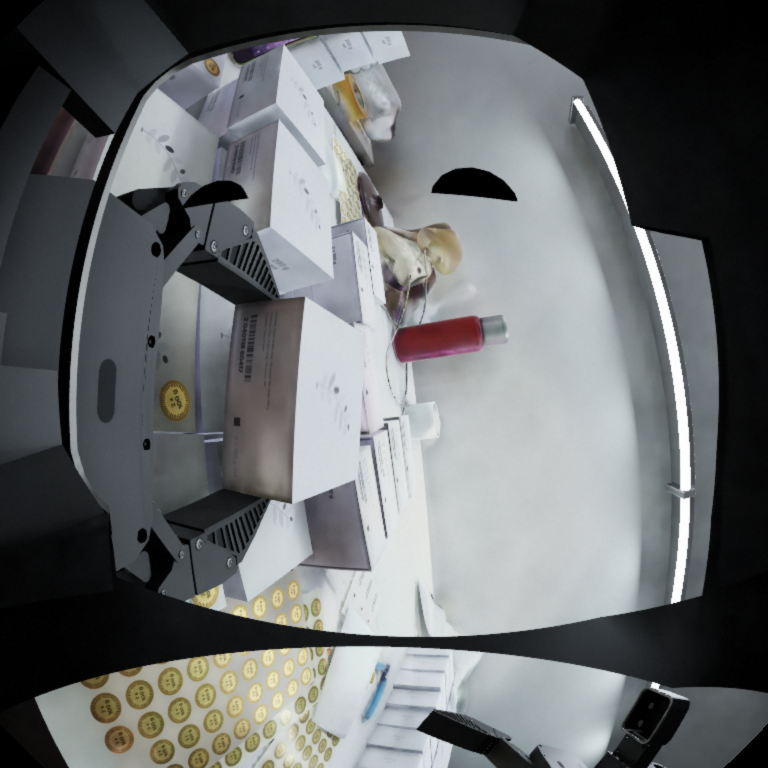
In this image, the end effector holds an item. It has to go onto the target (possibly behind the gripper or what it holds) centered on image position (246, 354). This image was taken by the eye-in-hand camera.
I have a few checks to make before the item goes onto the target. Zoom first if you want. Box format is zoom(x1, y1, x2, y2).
zoom(20, 260, 440, 680)
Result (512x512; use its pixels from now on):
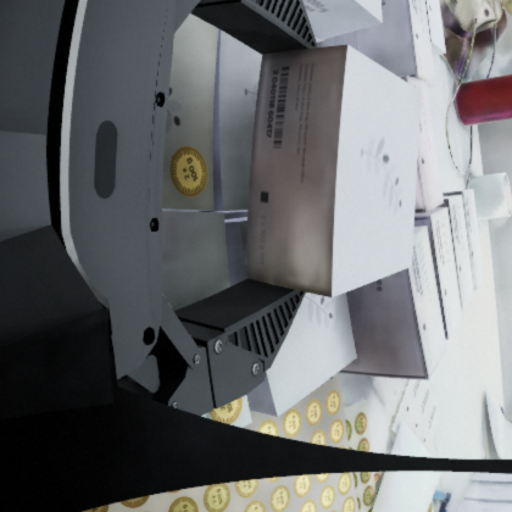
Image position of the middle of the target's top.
(275, 114)
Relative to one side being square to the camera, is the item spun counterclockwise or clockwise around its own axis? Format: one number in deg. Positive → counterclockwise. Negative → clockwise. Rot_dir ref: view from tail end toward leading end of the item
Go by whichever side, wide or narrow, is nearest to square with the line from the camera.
-1
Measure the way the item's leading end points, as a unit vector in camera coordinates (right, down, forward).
[-0.95, -0.02, 0.30]
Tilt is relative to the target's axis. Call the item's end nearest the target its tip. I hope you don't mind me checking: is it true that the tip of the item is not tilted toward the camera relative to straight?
Yes
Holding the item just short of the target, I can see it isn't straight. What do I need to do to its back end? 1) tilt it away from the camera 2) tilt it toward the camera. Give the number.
1
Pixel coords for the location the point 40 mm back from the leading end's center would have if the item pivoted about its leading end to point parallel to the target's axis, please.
(371, 161)
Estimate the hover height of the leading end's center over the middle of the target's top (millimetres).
16 mm
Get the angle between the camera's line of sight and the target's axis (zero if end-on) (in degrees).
52 deg
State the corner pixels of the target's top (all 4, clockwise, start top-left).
(221, 3), (315, 49), (325, 205), (222, 211)
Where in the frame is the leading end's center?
(305, 170)
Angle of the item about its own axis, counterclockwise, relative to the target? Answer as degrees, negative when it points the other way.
-1
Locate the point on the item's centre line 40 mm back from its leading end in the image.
(372, 174)
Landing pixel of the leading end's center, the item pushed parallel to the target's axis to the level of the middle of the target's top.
(283, 174)
